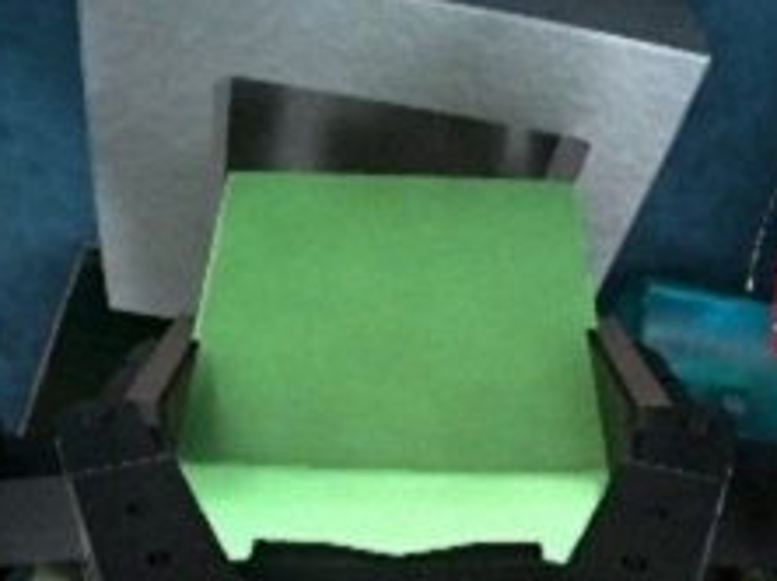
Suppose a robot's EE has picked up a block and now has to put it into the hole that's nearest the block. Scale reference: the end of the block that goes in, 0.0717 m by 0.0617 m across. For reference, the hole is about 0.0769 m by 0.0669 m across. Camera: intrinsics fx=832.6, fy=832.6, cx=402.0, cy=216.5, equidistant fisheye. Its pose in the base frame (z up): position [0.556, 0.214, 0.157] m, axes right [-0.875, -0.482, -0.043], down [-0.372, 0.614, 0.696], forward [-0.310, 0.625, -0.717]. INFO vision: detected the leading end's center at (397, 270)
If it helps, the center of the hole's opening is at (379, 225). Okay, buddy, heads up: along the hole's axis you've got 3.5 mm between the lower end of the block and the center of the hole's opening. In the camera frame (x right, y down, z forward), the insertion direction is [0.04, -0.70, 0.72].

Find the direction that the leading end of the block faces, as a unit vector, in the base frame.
[0.01, -0.03, -1.00]
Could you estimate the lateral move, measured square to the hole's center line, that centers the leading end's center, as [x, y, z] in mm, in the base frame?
[8.7, -7.4, 0.0]
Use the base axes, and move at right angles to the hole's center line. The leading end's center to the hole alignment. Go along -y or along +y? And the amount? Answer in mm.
-y, 7.4 mm
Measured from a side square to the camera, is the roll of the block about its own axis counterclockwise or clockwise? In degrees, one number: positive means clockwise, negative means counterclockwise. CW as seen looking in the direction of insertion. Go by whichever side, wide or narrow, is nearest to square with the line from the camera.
-2
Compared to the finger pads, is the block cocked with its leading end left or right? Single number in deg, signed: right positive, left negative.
+2
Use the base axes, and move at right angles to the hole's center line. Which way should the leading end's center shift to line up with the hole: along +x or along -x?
+x
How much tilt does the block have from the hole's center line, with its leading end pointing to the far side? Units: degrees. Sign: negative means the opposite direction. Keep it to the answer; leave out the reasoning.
-2
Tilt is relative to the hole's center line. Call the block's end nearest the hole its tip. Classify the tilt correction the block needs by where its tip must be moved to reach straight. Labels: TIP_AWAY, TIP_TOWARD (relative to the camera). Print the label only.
TIP_AWAY
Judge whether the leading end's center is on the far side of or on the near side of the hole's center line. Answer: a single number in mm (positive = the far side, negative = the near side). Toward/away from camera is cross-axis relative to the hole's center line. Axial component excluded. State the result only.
+10.4
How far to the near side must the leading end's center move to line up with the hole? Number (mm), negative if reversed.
+10.4
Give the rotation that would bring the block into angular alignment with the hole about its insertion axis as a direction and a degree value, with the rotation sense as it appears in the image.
clockwise 9 deg
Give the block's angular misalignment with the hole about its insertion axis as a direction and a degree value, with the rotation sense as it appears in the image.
anticlockwise 9 deg
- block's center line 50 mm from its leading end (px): (384, 468)
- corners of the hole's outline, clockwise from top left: (211, 73), (594, 136), (508, 337), (207, 293)
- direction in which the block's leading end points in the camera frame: [0.04, -0.72, 0.70]
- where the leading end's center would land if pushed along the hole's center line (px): (398, 258)
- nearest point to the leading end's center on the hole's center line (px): (378, 236)
